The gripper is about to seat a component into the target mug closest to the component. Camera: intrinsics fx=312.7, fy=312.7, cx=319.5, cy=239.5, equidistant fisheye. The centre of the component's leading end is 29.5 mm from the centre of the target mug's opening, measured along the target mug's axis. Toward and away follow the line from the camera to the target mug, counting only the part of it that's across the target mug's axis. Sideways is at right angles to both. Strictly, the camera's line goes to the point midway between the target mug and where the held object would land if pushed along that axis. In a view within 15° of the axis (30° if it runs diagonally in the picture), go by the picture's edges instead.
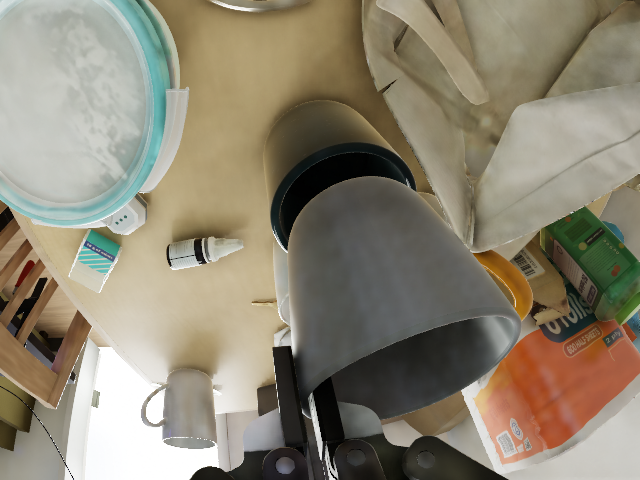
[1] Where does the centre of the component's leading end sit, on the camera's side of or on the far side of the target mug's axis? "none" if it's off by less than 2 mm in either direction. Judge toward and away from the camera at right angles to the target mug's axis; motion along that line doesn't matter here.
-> Camera's side

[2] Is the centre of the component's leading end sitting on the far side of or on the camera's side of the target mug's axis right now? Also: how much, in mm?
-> 7.8 mm to the camera's side

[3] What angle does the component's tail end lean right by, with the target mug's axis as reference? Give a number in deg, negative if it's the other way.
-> -0.7
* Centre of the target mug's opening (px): [347, 215]
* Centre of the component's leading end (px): [359, 237]
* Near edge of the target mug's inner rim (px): [322, 159]
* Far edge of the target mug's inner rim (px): [366, 257]
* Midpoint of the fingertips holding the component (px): [298, 359]
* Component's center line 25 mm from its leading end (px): [373, 270]
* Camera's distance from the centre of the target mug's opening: 19.4 cm
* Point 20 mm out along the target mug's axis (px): [357, 236]
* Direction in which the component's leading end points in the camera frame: [-0.18, -0.65, 0.74]
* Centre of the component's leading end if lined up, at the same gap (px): [361, 247]
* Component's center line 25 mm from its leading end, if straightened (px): [374, 270]
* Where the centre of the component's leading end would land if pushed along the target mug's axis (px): [345, 205]
